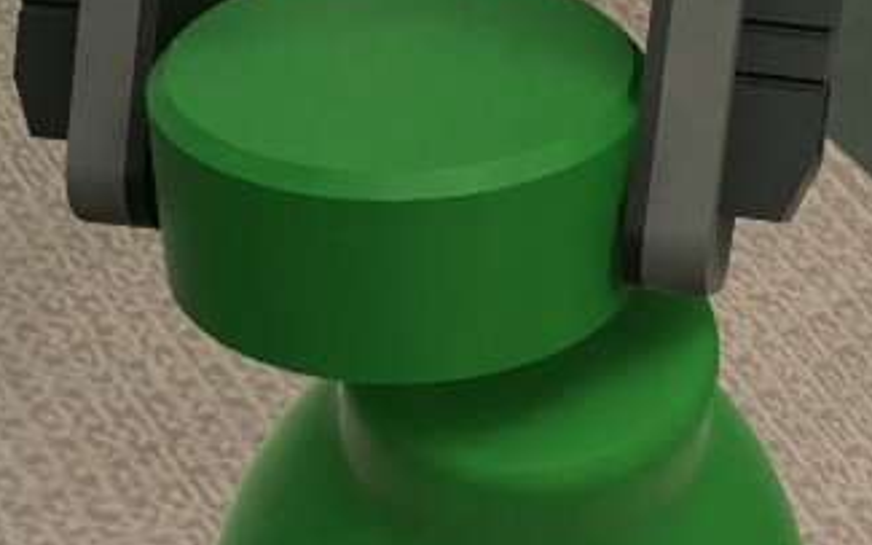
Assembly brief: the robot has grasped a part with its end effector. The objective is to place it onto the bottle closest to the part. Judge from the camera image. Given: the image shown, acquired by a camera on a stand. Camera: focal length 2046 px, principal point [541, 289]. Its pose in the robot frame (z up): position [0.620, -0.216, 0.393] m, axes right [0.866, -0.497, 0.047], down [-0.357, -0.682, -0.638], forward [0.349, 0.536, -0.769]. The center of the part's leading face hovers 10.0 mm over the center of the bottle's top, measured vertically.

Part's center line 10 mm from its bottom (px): [402, 141]
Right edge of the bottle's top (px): [718, 325]

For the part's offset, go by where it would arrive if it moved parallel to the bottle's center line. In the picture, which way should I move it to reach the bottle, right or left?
right

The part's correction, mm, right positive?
10.8 mm

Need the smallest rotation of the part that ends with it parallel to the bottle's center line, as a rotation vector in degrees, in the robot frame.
[17, -7, 0]
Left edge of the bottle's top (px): [340, 314]

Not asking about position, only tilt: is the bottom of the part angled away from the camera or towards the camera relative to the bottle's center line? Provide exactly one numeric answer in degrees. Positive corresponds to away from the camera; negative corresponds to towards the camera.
-18

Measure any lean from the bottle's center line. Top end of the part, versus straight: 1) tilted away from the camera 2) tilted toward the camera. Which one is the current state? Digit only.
1

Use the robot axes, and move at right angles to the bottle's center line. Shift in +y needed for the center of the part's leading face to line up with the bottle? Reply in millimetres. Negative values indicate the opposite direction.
-4.9

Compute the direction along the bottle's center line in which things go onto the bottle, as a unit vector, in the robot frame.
[0.00, 0.00, -1.00]

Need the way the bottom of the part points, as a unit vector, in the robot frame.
[-0.12, -0.28, -0.95]
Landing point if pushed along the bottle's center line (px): [406, 321]

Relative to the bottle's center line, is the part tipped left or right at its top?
Left

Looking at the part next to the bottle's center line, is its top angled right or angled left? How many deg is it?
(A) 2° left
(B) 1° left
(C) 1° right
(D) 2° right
A
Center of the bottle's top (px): [530, 320]

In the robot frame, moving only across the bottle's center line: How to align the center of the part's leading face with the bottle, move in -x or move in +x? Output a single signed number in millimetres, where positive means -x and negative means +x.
-9.6
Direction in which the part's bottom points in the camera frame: [-0.01, 0.84, 0.54]
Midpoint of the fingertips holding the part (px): [414, 183]
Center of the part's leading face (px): [406, 246]
